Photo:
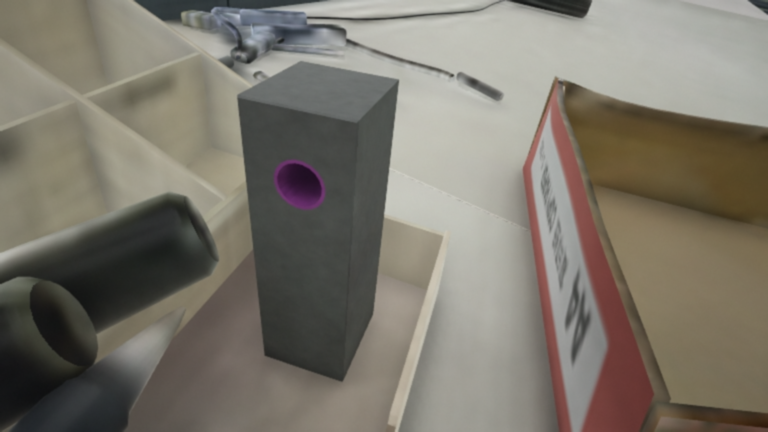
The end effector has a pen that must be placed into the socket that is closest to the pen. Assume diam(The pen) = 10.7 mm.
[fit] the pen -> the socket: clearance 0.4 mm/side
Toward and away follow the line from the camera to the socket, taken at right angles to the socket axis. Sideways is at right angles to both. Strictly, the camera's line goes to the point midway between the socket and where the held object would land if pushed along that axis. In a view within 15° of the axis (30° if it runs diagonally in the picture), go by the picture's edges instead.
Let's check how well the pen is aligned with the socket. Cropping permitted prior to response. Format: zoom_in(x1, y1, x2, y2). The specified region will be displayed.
zoom_in(50, 42, 440, 432)
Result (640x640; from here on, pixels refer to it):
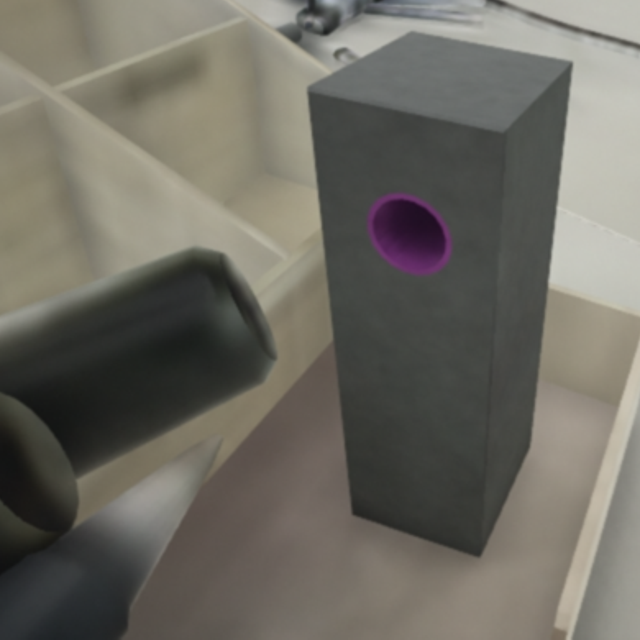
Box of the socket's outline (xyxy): [372, 198, 445, 269]
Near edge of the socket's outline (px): [431, 212]
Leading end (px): [218, 437]
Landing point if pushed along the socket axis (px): [400, 247]
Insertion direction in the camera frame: [0.30, -0.53, 0.80]
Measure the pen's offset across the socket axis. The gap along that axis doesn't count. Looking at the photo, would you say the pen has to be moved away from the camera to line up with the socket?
No
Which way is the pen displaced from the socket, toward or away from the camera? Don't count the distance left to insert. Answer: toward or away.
away
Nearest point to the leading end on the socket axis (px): [227, 424]
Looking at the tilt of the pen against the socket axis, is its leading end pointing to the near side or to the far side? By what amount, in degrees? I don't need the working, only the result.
Near side, 1.3°
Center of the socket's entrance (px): [409, 235]
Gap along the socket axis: 40.2 mm
